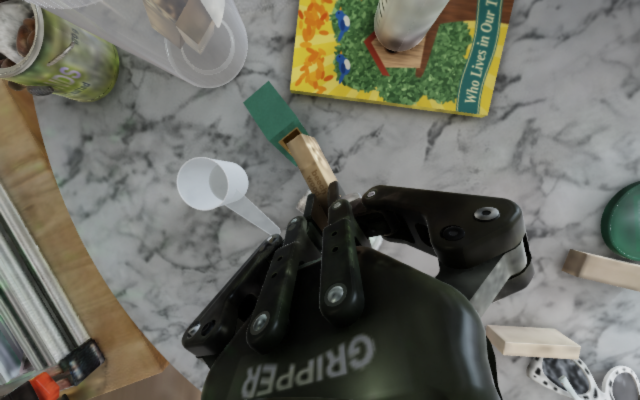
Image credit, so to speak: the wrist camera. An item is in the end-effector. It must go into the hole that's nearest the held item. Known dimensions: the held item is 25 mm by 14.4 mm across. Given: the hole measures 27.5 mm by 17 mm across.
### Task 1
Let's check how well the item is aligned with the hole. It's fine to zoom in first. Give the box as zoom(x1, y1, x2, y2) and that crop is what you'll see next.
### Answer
zoom(240, 80, 400, 240)
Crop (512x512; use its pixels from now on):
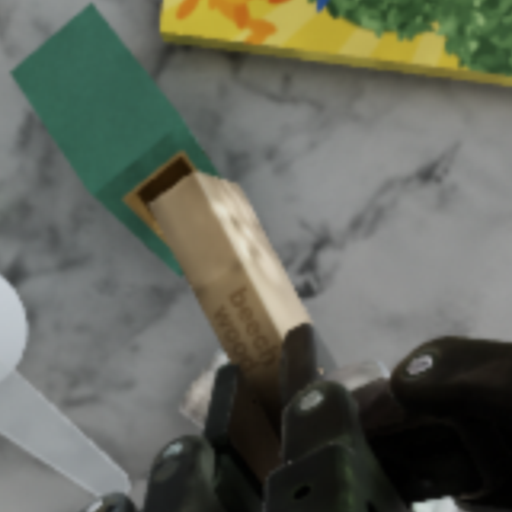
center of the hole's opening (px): [177, 204]
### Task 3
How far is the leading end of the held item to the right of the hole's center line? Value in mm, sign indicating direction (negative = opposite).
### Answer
5.3
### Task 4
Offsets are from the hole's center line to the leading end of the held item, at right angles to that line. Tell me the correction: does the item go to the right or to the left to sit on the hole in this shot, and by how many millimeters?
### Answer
To the left, 5.3 millimeters
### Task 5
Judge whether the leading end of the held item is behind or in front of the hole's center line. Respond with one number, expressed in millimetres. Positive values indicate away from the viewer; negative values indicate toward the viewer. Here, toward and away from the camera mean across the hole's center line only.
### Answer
-9.5
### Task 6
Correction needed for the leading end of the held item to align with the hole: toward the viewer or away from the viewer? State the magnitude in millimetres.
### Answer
away, 9.5 mm
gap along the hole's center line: 7.7 mm
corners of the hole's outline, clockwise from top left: [127, 199], [181, 155], [221, 209], [173, 247]
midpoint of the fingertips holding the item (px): [281, 378]
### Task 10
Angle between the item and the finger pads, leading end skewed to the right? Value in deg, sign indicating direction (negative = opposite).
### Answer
-1
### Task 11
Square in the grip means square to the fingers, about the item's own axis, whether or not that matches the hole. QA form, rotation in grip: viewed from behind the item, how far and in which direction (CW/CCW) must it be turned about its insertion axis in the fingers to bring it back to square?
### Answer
8° CW
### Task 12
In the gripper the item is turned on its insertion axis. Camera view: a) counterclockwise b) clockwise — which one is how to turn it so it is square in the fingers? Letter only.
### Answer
b
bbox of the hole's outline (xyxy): [127, 155, 221, 247]
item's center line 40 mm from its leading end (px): [271, 339]
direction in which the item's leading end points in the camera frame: [-0.46, -0.89, 0.04]
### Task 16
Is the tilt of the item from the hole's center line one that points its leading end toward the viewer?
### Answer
yes
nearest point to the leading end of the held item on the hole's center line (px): [192, 224]
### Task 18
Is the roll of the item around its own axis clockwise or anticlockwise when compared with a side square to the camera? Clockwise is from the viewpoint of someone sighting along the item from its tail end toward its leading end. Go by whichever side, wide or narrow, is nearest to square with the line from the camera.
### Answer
anticlockwise
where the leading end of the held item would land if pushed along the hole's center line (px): [179, 172]
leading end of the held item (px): [195, 193]
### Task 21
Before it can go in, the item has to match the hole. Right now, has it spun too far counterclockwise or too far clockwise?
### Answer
counterclockwise
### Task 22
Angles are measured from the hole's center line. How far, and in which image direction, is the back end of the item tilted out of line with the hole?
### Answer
9° to the left
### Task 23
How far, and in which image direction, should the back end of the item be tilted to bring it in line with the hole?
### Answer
9° to the right
